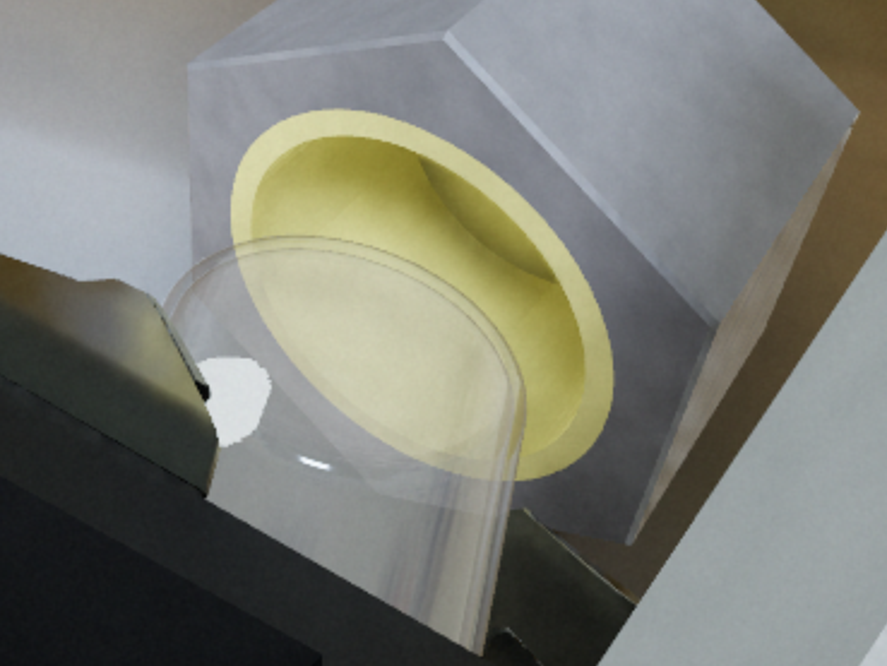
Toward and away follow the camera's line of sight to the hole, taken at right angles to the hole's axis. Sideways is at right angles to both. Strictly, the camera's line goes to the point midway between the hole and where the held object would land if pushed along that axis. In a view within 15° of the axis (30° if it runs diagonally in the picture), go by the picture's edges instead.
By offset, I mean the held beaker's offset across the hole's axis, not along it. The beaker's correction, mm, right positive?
1 mm

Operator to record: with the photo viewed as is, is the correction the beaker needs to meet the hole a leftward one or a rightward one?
Rightward

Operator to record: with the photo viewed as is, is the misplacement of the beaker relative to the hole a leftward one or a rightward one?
Leftward

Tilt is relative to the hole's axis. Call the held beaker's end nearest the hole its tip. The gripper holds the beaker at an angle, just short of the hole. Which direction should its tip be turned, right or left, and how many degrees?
Right, 19.7 degrees

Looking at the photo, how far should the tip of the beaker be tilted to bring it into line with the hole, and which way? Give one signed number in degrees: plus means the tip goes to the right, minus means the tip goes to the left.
19.7°

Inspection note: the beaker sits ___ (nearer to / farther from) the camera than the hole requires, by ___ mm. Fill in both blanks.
Farther from, 4 mm
